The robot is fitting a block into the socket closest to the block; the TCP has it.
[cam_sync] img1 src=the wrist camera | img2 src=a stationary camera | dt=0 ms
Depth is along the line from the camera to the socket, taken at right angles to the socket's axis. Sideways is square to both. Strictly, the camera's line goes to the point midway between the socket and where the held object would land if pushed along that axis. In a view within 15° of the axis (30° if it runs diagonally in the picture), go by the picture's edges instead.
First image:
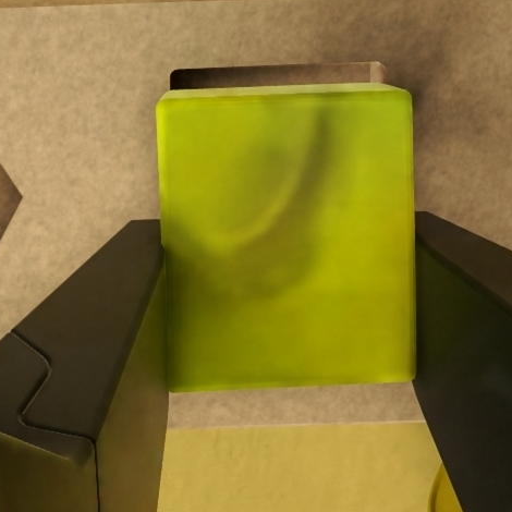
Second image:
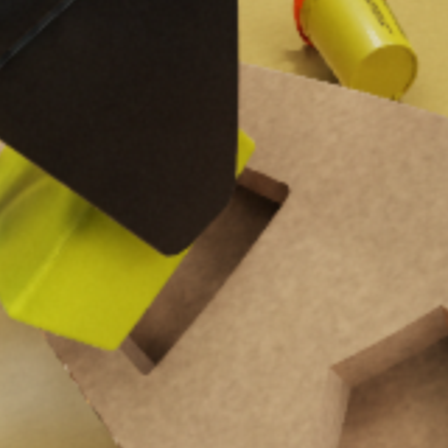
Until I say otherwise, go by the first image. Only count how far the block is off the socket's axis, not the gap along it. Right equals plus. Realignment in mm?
1.7 mm
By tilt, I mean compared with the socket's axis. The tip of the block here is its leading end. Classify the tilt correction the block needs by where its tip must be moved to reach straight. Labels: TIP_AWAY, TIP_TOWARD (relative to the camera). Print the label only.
TIP_TOWARD
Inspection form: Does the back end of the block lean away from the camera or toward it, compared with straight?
The back end leans 4° toward the camera.
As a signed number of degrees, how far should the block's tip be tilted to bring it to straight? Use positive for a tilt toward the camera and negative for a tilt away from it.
+4°
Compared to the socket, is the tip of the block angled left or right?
Left.
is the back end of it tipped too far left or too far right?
right
